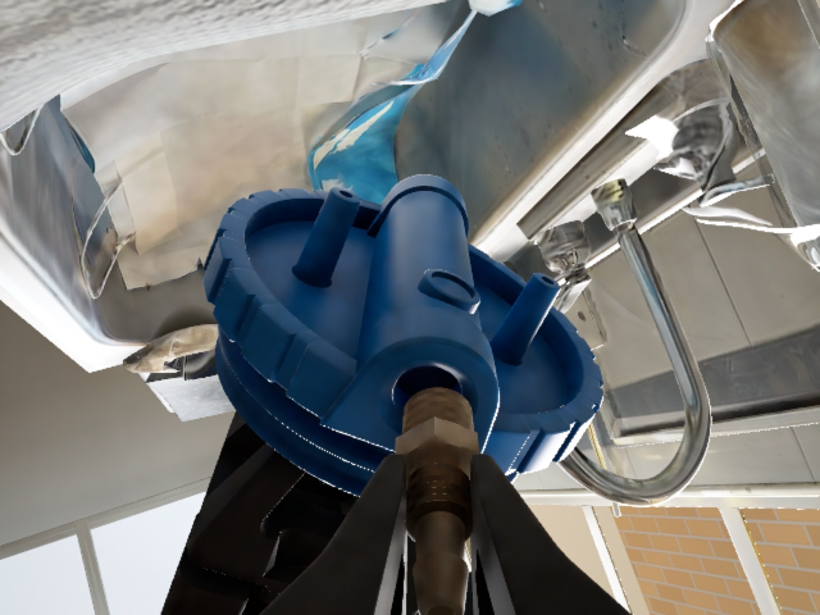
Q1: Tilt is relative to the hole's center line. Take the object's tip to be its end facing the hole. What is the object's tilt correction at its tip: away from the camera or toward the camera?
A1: The tip needs 1.7° away from the camera.

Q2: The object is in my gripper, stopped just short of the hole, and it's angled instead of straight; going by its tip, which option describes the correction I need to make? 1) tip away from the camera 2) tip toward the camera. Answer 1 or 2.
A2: 1

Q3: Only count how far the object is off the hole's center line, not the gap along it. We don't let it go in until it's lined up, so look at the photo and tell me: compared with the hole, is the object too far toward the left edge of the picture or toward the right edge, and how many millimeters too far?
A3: Toward the right edge, 1.9 mm

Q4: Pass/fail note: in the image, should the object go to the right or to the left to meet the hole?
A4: To the left

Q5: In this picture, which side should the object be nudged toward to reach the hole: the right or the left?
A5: It should be nudged toward the left.

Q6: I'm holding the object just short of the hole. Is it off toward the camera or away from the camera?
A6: It's off away from the camera.
